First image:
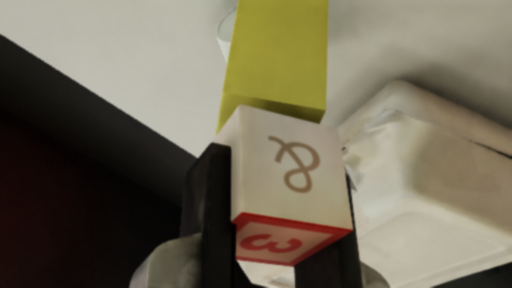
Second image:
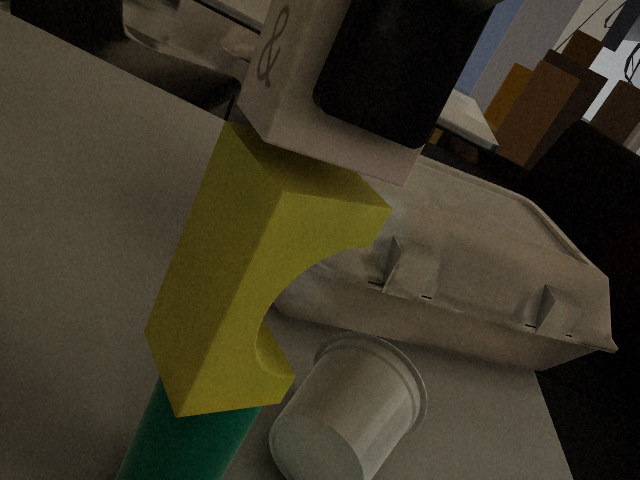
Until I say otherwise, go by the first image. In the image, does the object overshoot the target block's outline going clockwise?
Yes.

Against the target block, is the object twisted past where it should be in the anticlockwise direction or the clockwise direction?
clockwise

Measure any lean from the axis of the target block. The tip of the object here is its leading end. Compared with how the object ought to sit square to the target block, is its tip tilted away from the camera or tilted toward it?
Toward it

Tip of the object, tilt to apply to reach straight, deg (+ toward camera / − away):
-2.2°

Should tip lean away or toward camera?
away

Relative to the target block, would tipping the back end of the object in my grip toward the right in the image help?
No
